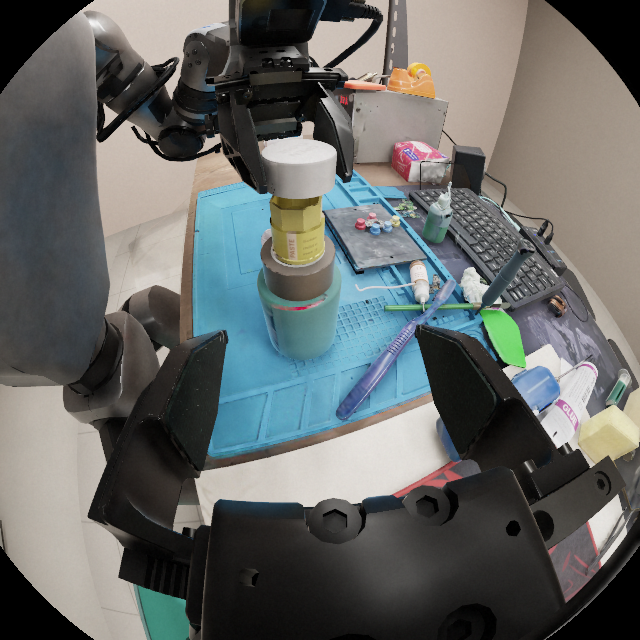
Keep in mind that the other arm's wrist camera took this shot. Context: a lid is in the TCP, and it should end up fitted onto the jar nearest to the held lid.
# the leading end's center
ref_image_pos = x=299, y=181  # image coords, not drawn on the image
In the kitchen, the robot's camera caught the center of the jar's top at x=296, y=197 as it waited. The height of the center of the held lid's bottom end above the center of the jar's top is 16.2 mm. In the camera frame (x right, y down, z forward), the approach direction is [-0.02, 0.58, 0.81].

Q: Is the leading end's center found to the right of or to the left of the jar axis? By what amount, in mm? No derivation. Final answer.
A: 1.8 mm right

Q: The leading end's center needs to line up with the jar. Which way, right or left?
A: left

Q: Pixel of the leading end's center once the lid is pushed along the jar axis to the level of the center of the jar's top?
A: x=300, y=209

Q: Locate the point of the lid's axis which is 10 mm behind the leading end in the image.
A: x=298, y=163

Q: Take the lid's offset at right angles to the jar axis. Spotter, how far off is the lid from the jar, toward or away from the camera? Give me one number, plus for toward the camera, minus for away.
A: +13.7 mm

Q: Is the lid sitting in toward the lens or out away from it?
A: in

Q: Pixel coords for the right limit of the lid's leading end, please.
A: x=334, y=181

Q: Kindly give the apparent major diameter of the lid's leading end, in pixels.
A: 71

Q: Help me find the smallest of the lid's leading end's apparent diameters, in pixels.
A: 31

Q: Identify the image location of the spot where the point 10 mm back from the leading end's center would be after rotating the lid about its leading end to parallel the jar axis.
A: x=298, y=163

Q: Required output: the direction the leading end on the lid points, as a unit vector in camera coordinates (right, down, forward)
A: [-0.03, 0.56, 0.83]

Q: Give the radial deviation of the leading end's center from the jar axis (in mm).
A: 13.8
